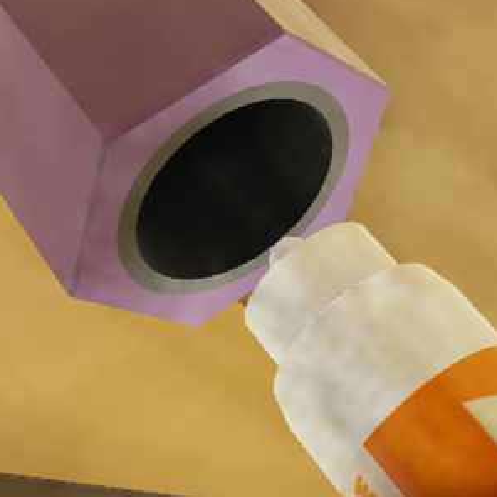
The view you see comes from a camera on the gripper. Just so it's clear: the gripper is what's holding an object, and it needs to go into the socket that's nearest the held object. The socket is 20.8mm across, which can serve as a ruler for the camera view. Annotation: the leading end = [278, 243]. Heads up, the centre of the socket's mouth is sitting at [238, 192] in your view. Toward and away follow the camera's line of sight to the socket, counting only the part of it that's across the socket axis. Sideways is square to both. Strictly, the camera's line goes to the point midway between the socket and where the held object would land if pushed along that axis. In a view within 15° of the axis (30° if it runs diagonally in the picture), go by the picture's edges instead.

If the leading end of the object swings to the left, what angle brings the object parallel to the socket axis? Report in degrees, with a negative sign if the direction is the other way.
0

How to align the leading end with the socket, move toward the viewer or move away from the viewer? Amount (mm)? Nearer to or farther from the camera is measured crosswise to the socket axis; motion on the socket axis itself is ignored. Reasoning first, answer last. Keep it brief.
Leading end at [278, 243], socket at [238, 192]
Gap along the axis ≈ 10.2 mm
Pushed straight in, it lands at [216, 169]
Its miss has a component of 31.6 px toward the viewer
Scale that way ≈ 6.72 px/mm
Offset = 31.6 / 6.72 = 4.7 mm
Answer: away, 4.7 mm

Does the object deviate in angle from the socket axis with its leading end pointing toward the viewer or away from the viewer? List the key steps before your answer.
Leading end at [278, 243]
20 mm back along its center line: [430, 424]
If it were straight, that would be at [423, 415]
The difference has a component of 14.1 px away from the viewer
At about 5.48 px/mm, that's 14.1 / 5.48 = 2.6 mm
Its rear end leans asin(2.6 / 20) = 7° that way, so its leading end points toward the viewer
Answer: toward

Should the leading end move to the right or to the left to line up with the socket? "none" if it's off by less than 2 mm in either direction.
none
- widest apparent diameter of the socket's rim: 230 px
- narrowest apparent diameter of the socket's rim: 135 px
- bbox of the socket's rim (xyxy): [136, 98, 333, 279]
